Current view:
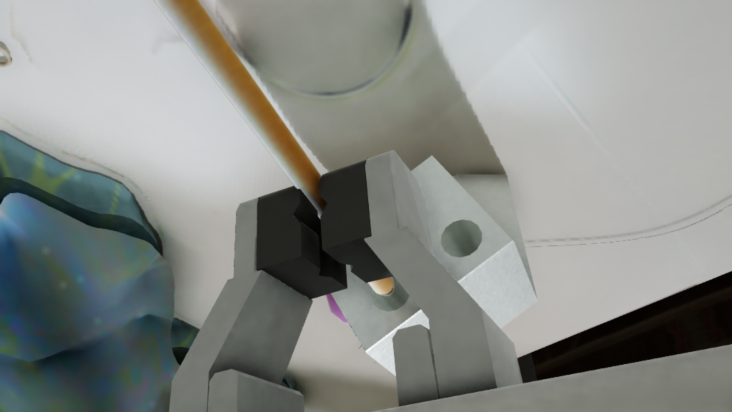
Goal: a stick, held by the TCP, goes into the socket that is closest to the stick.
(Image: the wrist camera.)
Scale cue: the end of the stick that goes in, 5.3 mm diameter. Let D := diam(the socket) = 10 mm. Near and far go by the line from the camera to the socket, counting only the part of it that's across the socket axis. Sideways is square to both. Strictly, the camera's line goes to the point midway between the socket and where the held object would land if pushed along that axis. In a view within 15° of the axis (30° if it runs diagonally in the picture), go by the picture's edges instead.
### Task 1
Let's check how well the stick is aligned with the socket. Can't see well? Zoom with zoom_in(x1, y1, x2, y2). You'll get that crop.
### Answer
zoom_in(330, 260, 430, 360)
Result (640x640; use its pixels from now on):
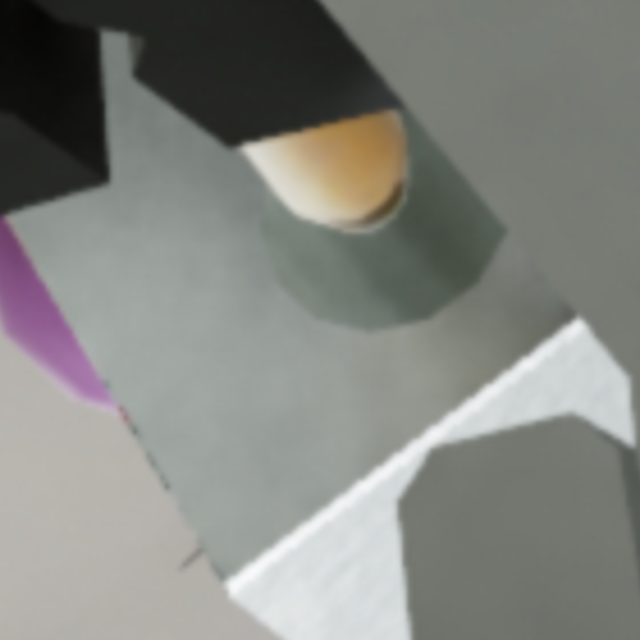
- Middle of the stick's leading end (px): [367, 195]
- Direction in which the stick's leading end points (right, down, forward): [0.42, 0.64, 0.64]
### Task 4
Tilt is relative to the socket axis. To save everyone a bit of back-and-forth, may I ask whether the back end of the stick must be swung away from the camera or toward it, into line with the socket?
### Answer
Toward
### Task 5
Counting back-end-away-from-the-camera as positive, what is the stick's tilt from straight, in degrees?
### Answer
11 degrees
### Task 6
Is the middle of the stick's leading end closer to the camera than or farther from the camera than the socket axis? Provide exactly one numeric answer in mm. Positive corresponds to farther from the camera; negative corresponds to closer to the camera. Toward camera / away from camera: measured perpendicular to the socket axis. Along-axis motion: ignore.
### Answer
-0.4
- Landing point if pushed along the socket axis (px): [385, 216]
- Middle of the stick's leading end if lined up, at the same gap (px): [368, 182]
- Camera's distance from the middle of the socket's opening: 13.6 cm
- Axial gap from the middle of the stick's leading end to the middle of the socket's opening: 1.9 mm
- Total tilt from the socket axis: 11°
